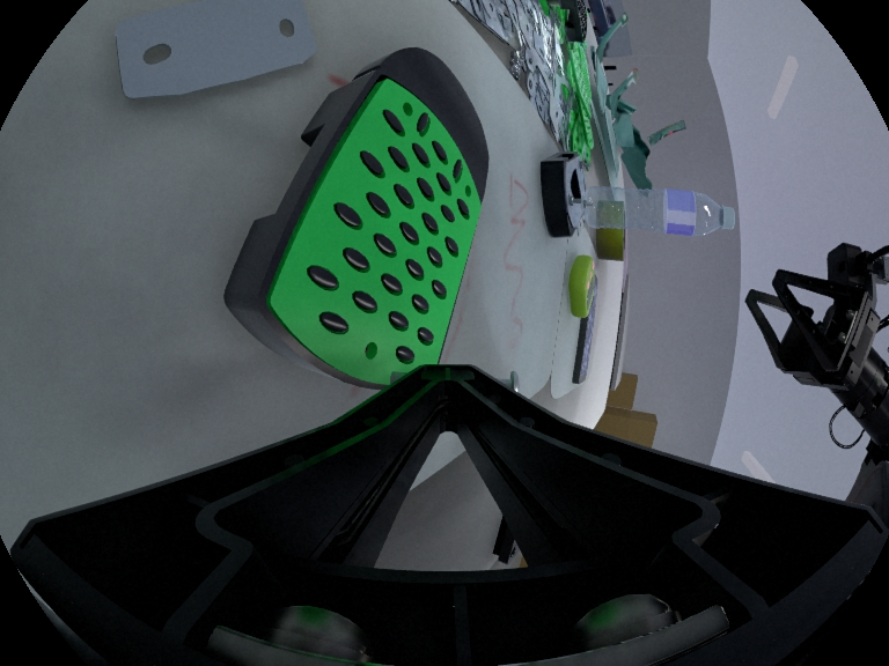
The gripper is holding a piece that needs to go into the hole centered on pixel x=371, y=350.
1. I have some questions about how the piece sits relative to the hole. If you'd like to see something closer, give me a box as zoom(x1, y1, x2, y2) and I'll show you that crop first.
zoom(310, 300, 430, 420)
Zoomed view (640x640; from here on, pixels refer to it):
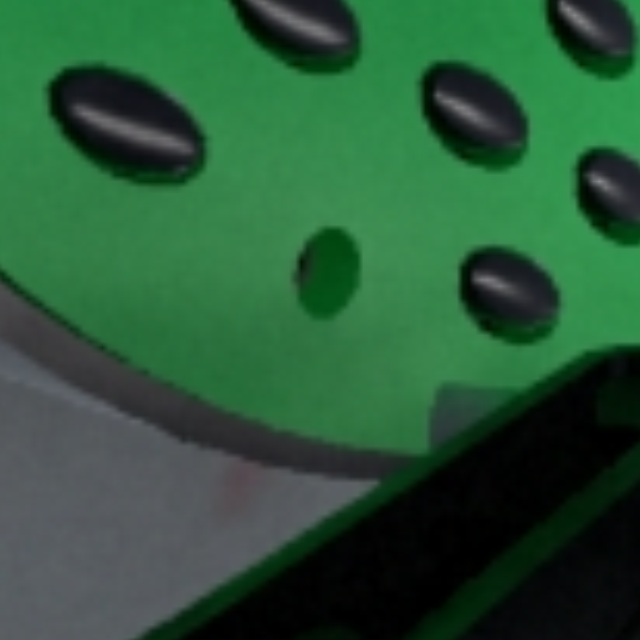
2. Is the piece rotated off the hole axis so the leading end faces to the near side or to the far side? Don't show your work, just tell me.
Near side
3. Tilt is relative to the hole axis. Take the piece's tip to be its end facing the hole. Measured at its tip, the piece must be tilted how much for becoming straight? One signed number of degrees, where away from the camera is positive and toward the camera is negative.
+23.0°
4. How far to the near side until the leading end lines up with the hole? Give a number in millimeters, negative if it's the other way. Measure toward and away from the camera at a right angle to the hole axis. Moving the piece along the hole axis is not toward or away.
5.4
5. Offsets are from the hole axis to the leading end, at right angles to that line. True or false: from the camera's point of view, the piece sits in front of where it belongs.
False
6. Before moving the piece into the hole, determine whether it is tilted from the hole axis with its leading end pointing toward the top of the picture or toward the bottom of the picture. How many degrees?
9.2 degrees down
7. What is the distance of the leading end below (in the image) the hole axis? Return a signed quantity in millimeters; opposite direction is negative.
5.5
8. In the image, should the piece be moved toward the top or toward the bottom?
Top
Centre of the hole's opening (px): (328,273)
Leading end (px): (440,422)
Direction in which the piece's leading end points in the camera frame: [-0.99, -0.05, 0.13]
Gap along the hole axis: 4.2 mm
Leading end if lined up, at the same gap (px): (395,288)
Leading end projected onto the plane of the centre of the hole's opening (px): (374,404)
